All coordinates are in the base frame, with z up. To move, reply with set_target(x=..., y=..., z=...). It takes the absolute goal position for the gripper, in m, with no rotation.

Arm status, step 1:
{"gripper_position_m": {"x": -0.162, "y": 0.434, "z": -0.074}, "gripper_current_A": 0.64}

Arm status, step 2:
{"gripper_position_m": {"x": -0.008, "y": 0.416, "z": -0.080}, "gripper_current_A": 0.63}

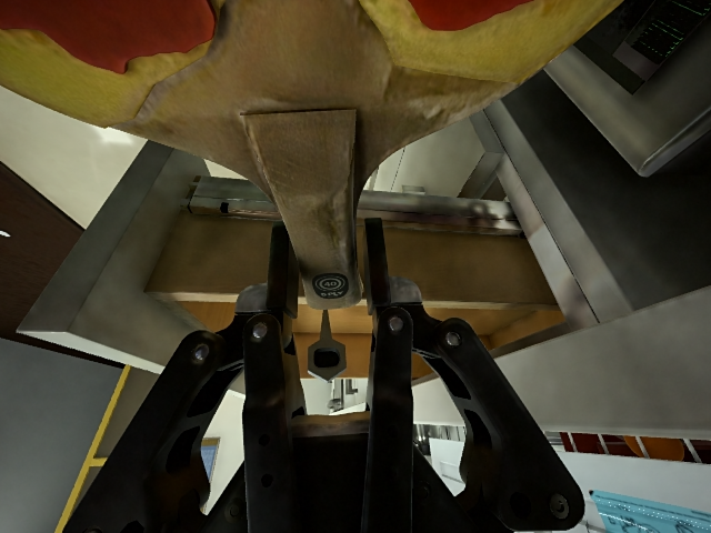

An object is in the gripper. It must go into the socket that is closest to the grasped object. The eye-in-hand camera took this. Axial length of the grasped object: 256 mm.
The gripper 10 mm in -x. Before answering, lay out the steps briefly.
Now at {"x": -0.008, "y": 0.416, "z": -0.080}
Move by {"x": -0.010, "y": 0.000, "z": 0.000}
x: -0.008 - 0.010 = -0.018
y: 0.416 + 0.000 = 0.416
z: -0.080 + 0.000 = -0.080
Answer: set_target(x=-0.018, y=0.416, z=-0.080)
